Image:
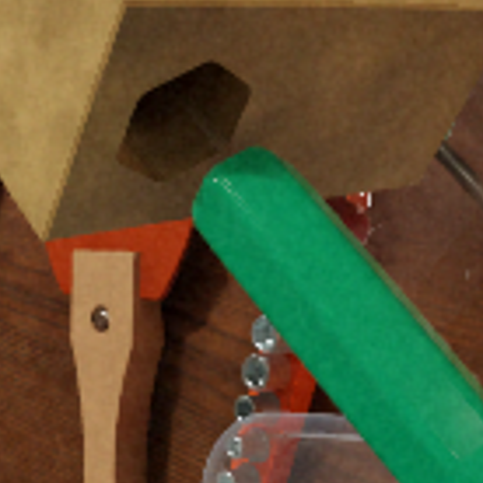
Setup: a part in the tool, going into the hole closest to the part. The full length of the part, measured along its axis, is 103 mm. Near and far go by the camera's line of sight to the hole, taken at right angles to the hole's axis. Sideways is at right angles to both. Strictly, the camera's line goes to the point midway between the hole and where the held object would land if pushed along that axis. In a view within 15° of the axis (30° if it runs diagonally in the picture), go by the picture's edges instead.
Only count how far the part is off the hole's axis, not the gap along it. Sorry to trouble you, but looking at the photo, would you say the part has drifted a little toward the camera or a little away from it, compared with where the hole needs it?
away
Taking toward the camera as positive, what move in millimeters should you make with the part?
1.8 mm
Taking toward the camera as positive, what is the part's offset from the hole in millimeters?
-1.8 mm
